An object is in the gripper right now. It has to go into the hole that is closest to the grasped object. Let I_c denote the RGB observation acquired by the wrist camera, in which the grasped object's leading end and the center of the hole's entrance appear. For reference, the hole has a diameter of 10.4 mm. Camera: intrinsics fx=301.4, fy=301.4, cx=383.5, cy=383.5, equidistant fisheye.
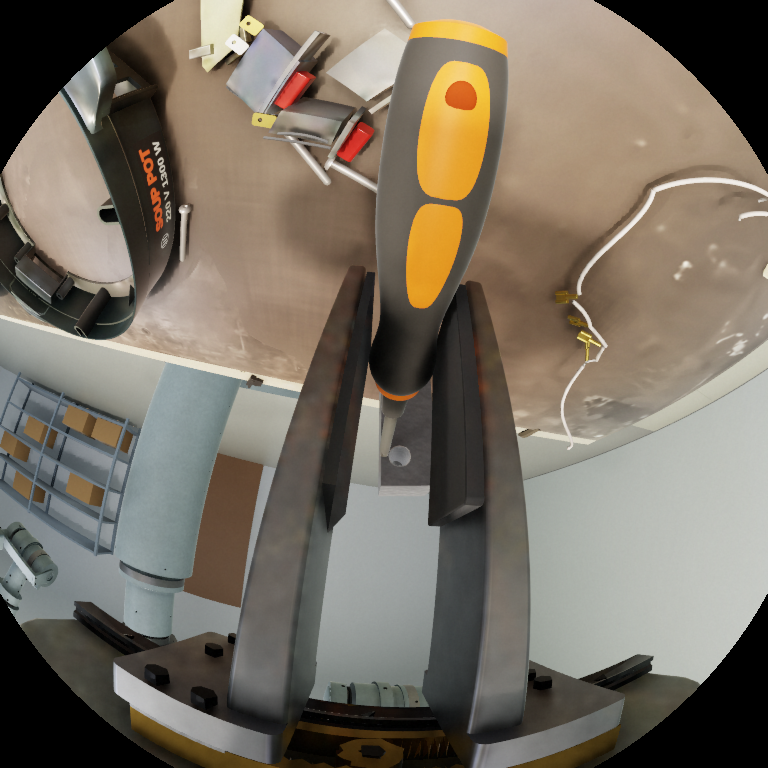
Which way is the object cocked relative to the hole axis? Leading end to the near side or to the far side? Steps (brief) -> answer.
If it were straight, the object would be seen about 15° from end-on
It's seen about 22° from end-on
Its rear end leans 22 - 15 = 7° to the far side, so its leading end points to the near side
So: Near side
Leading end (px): [383, 455]
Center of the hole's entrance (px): [399, 456]
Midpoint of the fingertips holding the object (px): [409, 316]
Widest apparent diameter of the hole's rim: 21 px
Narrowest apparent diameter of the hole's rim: 20 px
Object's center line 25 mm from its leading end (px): [387, 434]
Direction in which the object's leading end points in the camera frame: [-0.08, 0.57, 0.82]
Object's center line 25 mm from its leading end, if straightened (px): [385, 440]
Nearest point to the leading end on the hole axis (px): [399, 455]
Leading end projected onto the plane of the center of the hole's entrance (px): [383, 455]
